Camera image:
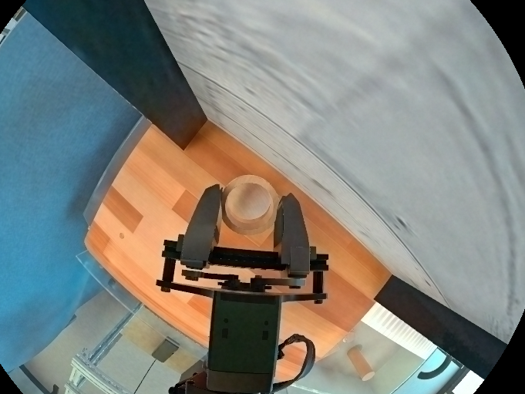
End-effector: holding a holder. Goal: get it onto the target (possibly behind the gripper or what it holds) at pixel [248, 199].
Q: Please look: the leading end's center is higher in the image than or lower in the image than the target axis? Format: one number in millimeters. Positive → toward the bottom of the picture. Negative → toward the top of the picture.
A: +1.3
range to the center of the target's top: 17.8 cm
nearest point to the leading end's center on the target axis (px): [249, 200]
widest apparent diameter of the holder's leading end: 55 px
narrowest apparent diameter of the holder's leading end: 54 px
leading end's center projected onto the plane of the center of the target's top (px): [248, 200]
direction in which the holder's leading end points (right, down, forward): [-0.02, -0.18, 0.98]

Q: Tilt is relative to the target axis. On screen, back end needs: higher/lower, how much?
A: Higher, 8°
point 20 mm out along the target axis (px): [248, 200]
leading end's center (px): [248, 202]
